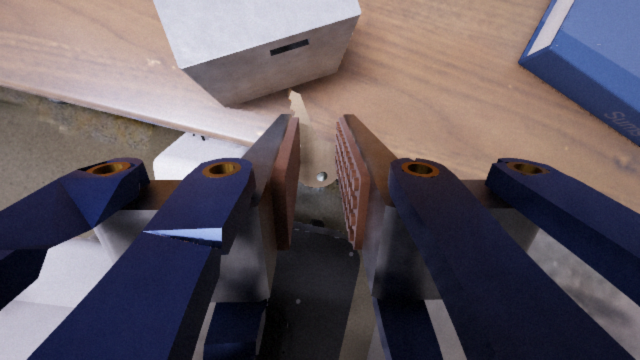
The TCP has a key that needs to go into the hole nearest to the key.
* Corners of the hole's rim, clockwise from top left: (269, 50), (309, 38), (309, 44), (270, 56)
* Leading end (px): (292, 91)

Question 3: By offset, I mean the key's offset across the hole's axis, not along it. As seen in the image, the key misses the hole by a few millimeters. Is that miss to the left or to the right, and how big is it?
To the left, 6 mm
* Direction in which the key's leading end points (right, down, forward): [-0.32, -0.94, 0.09]
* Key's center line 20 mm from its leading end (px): (306, 132)
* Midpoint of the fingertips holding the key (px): (317, 142)
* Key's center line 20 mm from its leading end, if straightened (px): (306, 133)
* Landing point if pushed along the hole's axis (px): (278, 51)

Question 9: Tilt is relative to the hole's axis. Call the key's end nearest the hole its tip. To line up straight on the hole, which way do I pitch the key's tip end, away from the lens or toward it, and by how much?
Toward the lens, 10°

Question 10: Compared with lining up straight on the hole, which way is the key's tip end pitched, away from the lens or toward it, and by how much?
Away from the lens, 10°
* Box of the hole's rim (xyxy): [269, 38, 309, 56]
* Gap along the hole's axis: 18 mm

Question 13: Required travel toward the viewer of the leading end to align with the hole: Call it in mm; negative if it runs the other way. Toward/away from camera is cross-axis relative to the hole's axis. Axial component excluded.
0
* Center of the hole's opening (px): (290, 47)
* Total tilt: 10 deg
